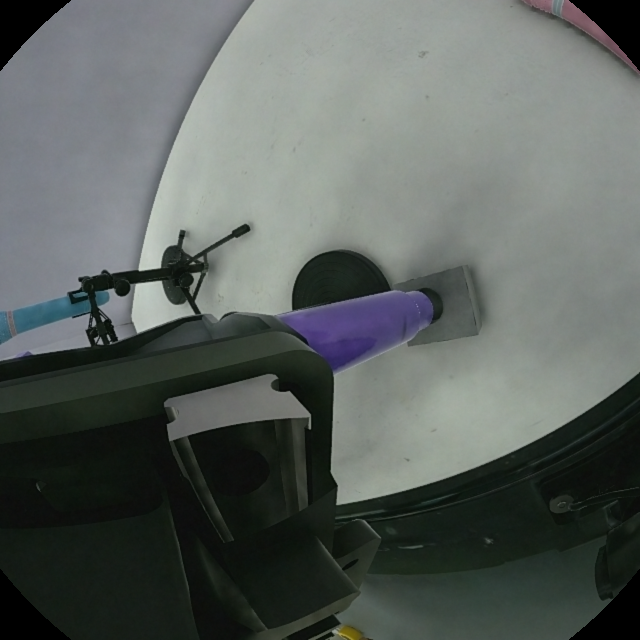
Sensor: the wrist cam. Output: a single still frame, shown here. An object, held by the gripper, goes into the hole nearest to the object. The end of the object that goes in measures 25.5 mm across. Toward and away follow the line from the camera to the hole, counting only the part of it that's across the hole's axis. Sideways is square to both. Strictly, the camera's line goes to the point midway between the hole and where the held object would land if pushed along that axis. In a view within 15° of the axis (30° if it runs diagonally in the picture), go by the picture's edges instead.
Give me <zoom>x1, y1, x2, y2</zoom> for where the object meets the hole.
<zoom>330, 230, 480, 380</zoom>
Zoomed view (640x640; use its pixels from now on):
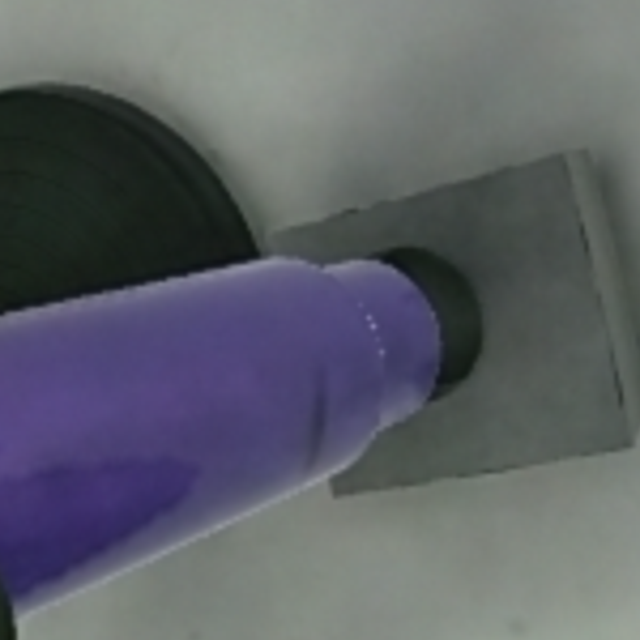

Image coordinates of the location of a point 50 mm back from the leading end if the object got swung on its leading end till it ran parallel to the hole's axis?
(240, 413)

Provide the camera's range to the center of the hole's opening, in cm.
20.4 cm

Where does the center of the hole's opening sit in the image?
(406, 326)

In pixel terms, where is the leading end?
(373, 341)

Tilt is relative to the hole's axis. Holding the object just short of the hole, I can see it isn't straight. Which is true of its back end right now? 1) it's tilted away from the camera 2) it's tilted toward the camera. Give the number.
1

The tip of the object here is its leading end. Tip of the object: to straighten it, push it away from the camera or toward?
Away

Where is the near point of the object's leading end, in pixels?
(433, 305)

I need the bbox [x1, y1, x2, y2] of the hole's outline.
[332, 246, 483, 404]

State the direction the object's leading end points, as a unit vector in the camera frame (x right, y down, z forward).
[0.79, -0.21, 0.57]

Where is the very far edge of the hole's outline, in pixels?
(342, 361)

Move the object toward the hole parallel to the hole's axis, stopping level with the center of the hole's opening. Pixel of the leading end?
(408, 322)

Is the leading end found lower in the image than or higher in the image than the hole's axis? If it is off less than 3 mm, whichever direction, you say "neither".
neither
